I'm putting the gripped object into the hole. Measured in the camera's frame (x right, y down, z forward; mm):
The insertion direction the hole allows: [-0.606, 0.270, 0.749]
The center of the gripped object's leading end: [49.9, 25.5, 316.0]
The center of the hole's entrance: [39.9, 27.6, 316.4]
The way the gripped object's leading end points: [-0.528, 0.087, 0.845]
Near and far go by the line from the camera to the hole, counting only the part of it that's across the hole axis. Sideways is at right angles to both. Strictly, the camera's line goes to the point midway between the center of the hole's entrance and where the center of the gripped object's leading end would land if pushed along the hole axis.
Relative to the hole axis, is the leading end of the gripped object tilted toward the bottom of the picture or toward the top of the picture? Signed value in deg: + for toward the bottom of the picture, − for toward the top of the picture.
-9

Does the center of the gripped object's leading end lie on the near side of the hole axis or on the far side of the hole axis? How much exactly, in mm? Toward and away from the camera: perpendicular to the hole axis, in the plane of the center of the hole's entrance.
far side, 7.5 mm

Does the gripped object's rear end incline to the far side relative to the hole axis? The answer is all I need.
no
